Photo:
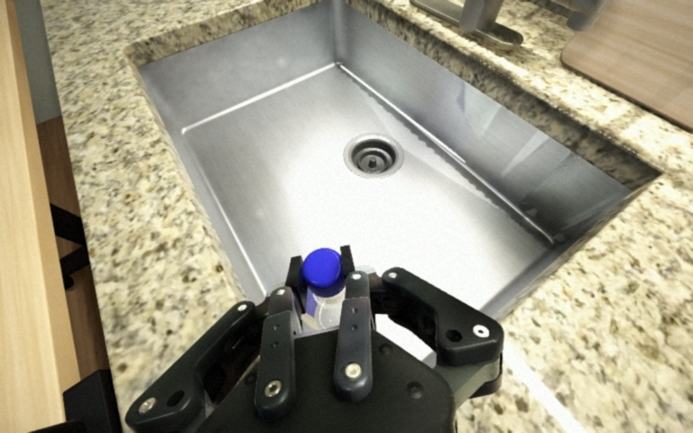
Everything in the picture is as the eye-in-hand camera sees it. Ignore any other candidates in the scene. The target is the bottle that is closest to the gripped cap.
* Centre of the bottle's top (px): (329,282)
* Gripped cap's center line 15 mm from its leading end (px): (323,268)
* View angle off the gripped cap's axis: 24°
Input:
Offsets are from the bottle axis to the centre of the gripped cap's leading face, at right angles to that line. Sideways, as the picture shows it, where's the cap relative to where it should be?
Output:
Too far left
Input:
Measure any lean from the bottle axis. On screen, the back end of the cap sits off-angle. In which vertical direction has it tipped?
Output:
Up
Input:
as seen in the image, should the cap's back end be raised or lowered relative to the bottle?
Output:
it should be lowered.
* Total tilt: 8°
